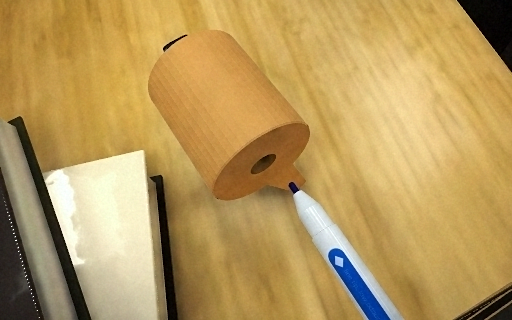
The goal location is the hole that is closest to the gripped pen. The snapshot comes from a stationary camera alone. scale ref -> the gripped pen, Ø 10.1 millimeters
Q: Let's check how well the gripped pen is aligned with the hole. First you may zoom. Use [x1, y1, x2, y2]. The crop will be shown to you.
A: [230, 130, 380, 280]
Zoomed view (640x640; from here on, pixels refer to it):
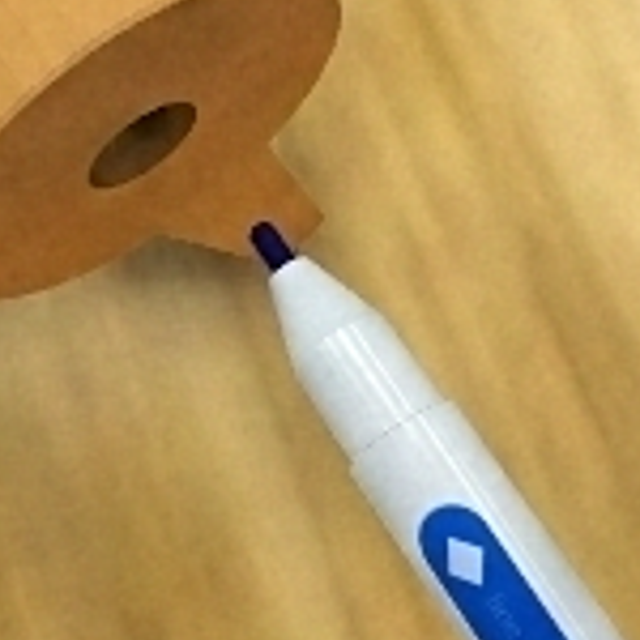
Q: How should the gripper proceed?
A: Tilt the gripped pen's tail end 3° to the right and 3° away from the viewer, pivoting on its leading end. Move the gripped pen 3.8 mm to the left and 1.7 mm toward the viewer. Then guide it straight in.
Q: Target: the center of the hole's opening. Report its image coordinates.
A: [142, 146]
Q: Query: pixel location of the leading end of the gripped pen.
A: [256, 225]
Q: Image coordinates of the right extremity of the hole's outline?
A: [194, 107]
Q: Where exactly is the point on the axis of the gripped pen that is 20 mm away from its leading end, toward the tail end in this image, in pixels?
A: [387, 416]
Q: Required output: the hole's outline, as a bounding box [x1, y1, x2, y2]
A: [87, 101, 196, 189]
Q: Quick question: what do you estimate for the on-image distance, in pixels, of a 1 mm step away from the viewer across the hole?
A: 4.2
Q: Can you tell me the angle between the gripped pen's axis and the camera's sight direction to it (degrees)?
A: 69
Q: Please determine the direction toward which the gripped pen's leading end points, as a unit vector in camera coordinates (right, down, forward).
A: [-0.49, -0.75, 0.44]
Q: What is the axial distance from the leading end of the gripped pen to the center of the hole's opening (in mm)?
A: 11.7
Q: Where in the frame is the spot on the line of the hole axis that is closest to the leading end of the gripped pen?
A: [217, 247]
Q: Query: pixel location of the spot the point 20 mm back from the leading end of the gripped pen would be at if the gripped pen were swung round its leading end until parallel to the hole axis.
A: [398, 411]
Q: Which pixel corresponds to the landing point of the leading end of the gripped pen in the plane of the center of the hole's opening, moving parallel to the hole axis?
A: [181, 126]
